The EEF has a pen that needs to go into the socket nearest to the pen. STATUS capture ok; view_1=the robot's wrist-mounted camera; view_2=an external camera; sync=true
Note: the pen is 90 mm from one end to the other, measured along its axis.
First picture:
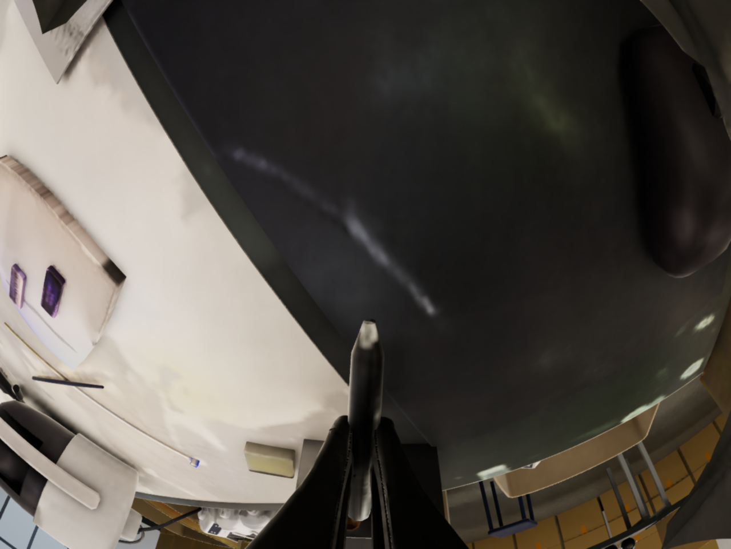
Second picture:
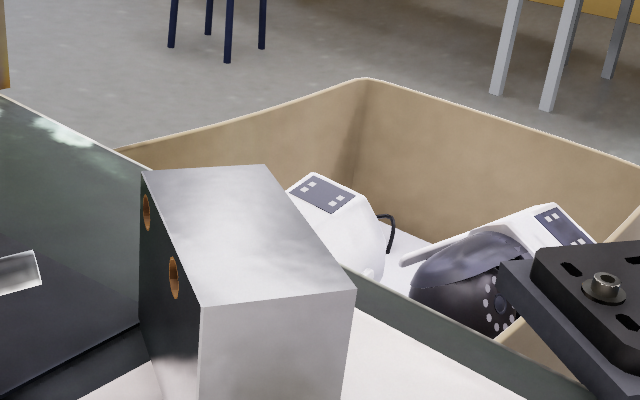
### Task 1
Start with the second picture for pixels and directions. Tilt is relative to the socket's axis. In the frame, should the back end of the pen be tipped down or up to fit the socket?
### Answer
up
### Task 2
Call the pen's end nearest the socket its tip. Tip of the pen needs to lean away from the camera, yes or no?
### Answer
Yes
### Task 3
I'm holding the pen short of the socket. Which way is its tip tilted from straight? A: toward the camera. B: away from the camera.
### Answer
A
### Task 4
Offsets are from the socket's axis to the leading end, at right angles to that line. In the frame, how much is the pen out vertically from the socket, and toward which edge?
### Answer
6.5 mm, toward the top edge
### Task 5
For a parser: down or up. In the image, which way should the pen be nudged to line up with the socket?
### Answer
down
